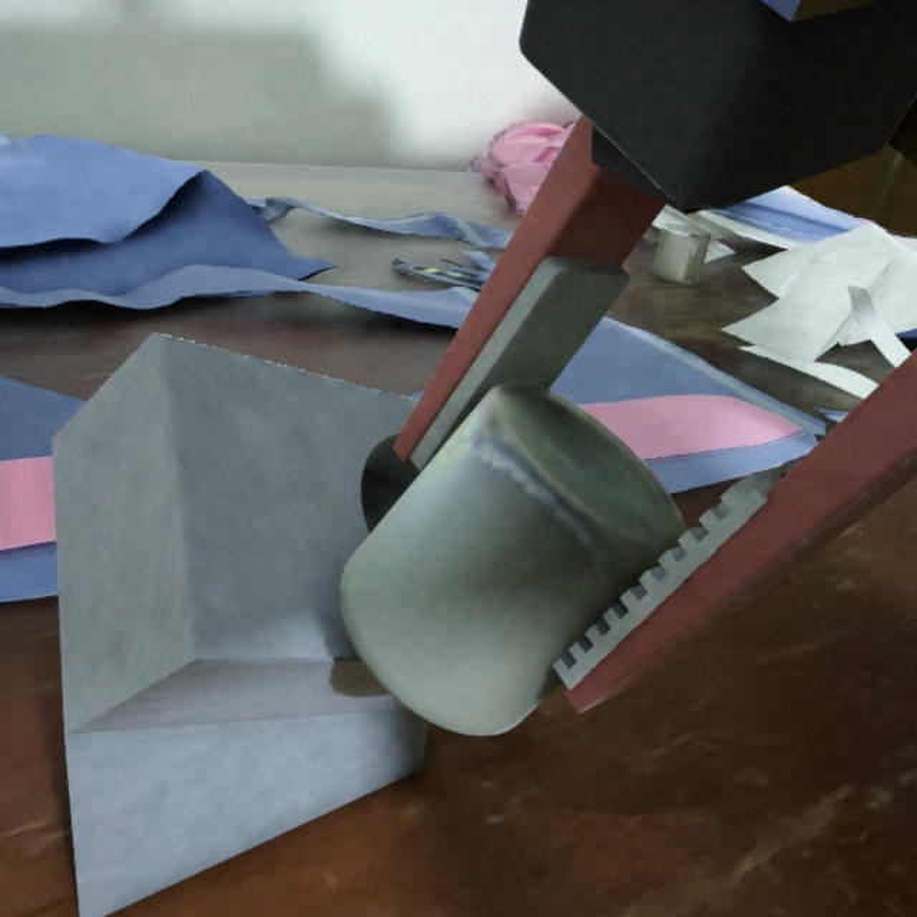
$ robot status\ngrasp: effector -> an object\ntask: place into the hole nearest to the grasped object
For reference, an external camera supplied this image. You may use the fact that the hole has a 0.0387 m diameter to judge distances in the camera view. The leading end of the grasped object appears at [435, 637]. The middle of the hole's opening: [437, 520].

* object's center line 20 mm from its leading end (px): [508, 560]
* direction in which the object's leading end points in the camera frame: [-0.58, 0.68, 0.44]
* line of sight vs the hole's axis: 50.8 degrees
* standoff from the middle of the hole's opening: 11.1 mm
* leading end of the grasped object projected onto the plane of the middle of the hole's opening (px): [391, 657]
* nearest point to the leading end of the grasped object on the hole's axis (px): [476, 498]

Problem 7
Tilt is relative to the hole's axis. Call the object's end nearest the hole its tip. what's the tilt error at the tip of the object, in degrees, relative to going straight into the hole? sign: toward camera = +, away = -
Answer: +6.6°

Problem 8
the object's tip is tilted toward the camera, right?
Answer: yes

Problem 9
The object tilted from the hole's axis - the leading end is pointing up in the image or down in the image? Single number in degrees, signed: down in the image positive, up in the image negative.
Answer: 16.8

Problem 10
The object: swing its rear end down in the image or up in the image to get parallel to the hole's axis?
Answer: down

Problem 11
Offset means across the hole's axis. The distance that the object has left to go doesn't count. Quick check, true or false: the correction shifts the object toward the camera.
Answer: False

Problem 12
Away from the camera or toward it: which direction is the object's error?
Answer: Toward the camera.
